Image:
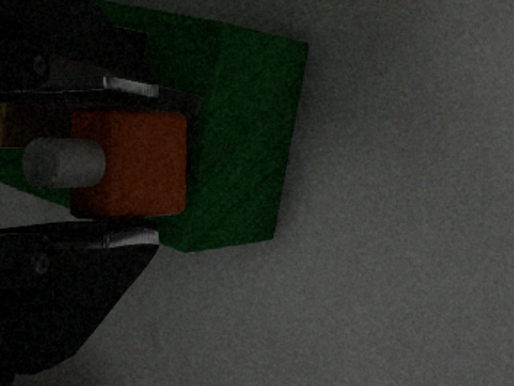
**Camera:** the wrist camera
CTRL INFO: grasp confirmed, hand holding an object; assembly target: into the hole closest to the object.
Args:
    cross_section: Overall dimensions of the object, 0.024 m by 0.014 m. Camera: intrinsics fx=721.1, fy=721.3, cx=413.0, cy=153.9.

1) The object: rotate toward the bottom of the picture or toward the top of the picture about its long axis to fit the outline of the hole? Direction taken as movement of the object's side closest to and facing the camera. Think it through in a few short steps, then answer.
Across its leading end, its midline runs from [167, 210] to [168, 115]
Matched to the hole, that would run from [159, 209] to [176, 116]
So it's rolled about 12° toward the top of the picture
Answer: Down
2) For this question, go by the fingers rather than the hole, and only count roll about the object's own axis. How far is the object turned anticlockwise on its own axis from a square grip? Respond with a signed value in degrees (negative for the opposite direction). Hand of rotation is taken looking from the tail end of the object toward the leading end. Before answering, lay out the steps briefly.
Across its leading end, its midline runs from [167, 210] to [168, 115]
Square in the fingers, that would run from [167, 210] to [167, 115]
So it's rolled about 1° clockwise
Answer: -1
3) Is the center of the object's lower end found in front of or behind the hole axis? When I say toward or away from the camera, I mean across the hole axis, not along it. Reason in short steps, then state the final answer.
Leading end at [167, 163], hole at [166, 142]
Gap along the axis ≈ 2.8 mm
Pushed straight in, it lands at [176, 163]
Its miss has a component of 9.9 px toward the viewer
Scale that way ≈ 3.02 px/mm
Offset = 9.9 / 3.02 = 3.3 mm
Answer: In front
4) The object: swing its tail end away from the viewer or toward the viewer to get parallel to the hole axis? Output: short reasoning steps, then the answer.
Leading end at [167, 163]
30 mm back along its center line: [64, 163]
If it were straight, that would be at [56, 163]
The difference has a component of 8.1 px toward the viewer
At about 3.3 px/mm, that's 8.1 / 3.3 = 2.5 mm
Its tail end leans asin(2.5 / 30) = 5° that way, so its leading end points away from the viewer
Answer: Away
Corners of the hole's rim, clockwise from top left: [151, 83], [200, 95], [182, 202], [134, 186]
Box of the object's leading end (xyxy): [145, 114, 190, 211]
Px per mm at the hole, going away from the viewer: 3.0
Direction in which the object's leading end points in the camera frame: [0.38, 0.01, 0.93]
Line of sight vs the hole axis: 46°
